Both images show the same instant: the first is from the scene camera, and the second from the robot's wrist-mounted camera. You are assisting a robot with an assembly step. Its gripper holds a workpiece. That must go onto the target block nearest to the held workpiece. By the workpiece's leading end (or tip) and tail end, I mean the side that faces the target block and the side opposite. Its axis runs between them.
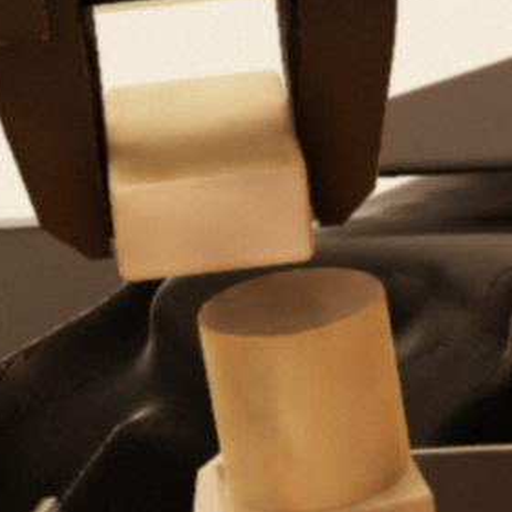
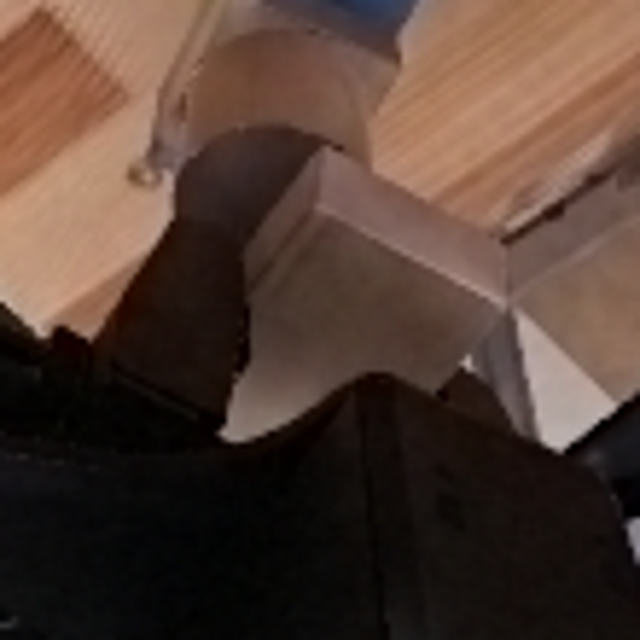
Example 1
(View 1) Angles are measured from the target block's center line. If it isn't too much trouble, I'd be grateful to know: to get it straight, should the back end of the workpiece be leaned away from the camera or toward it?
Toward

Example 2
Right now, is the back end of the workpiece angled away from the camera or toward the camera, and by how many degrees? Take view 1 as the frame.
Away from the camera, 3 degrees

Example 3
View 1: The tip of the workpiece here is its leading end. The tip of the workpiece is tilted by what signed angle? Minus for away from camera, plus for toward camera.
+3°

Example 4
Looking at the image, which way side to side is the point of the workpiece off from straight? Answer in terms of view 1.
Left

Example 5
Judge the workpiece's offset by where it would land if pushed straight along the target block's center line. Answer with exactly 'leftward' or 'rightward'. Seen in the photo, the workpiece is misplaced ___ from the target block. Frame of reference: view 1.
leftward

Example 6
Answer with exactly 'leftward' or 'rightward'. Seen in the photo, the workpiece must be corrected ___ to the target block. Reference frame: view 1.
rightward

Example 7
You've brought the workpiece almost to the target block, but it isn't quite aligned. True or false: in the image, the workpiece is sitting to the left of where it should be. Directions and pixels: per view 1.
True

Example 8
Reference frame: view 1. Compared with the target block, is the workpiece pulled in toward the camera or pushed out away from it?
Pushed out
